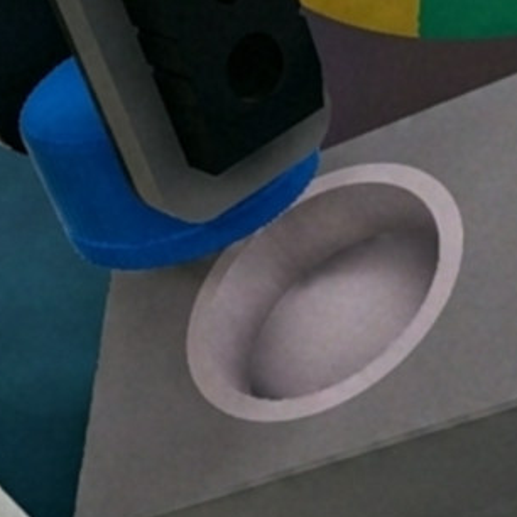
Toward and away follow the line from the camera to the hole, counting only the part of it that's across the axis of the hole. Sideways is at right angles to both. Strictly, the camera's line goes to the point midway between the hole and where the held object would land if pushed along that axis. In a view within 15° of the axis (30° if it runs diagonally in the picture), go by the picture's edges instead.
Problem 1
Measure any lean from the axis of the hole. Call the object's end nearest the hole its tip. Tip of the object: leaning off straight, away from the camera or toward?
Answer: Toward

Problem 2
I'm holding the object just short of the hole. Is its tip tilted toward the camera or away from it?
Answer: Toward the camera.

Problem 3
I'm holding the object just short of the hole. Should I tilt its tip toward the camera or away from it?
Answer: Away from the camera.

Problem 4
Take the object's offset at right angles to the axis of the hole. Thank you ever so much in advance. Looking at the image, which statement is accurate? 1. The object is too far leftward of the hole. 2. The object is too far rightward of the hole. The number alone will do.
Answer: 1

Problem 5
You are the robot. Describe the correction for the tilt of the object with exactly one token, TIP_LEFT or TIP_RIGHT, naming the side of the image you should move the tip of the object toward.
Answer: TIP_RIGHT

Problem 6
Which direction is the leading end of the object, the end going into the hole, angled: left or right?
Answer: left

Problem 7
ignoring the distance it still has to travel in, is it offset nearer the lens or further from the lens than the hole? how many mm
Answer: further from the lens, 9.7 mm

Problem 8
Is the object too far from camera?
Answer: Yes
